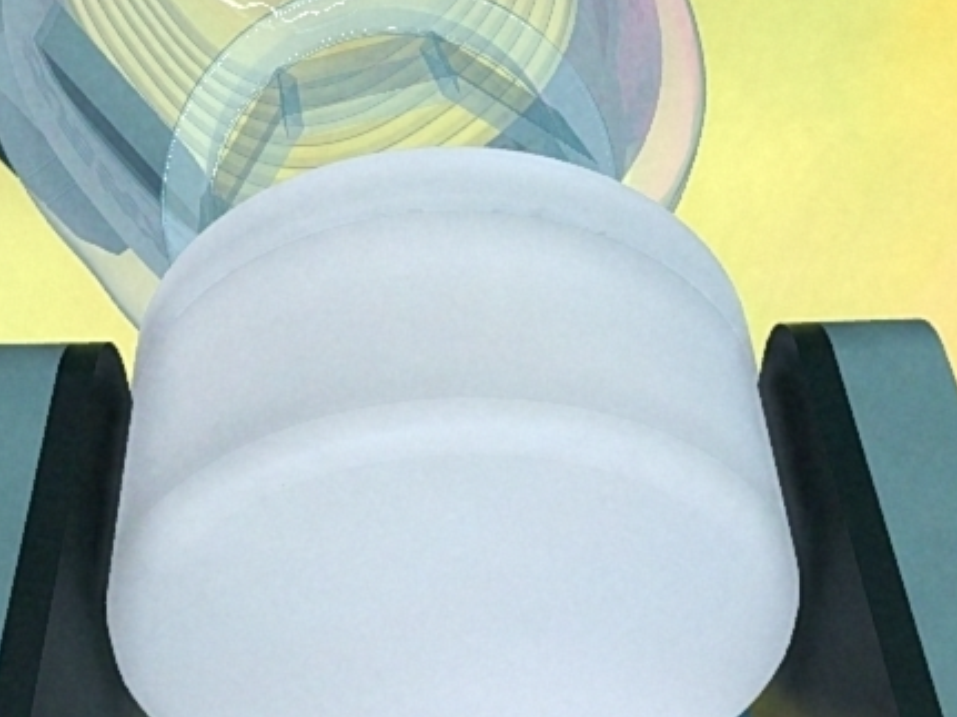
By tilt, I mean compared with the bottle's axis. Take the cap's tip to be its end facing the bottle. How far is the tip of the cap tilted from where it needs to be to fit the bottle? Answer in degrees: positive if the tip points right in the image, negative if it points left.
+10°
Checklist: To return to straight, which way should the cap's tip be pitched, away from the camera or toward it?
The tip should be pitched 21° away from the camera.
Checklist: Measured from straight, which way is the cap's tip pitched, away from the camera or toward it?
The tip is pitched 21° toward the camera.
